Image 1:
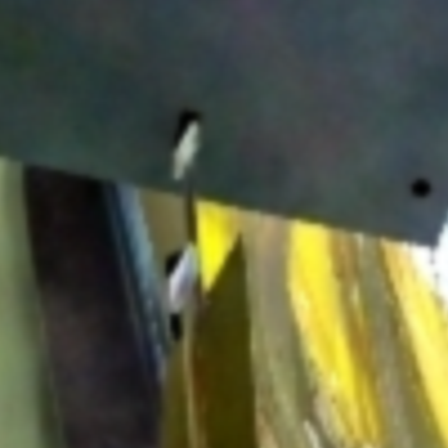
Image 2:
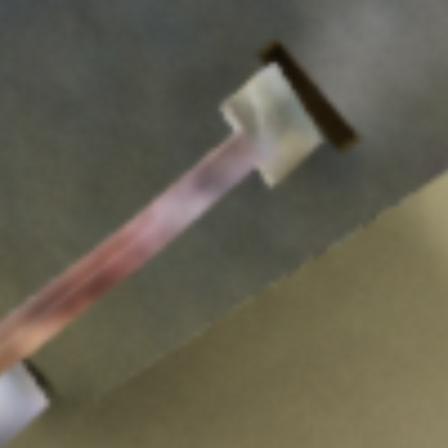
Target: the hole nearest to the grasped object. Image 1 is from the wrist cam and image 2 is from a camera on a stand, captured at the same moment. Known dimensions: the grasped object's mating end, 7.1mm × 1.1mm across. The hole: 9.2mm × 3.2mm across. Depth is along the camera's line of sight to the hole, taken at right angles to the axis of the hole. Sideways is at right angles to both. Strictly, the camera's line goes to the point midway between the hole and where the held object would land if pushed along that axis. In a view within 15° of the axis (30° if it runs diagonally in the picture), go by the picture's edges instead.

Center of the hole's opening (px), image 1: (186, 138)
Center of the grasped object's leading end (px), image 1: (185, 140)
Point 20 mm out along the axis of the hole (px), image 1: (177, 207)
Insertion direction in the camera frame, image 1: [0.07, -0.39, 0.92]
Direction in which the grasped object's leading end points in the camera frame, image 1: [-0.01, -0.38, 0.92]
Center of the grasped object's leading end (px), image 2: (296, 102)
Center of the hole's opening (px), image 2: (308, 96)
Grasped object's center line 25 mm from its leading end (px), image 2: (81, 285)
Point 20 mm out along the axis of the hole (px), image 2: (136, 251)
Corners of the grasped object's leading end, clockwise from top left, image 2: (269, 64), (277, 62), (323, 140), (315, 142)
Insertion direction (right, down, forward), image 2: [0.49, -0.53, 0.69]
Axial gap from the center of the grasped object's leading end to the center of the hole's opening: 1 mm
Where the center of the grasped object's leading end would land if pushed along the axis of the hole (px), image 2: (305, 95)
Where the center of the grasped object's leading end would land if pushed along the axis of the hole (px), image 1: (185, 137)
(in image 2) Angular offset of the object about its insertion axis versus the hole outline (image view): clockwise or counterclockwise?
clockwise
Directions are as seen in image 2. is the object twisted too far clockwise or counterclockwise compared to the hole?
clockwise
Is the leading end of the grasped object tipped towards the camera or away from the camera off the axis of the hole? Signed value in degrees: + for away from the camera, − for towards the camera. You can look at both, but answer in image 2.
5
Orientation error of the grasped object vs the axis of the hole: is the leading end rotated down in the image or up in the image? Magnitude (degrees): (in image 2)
Down, 1°
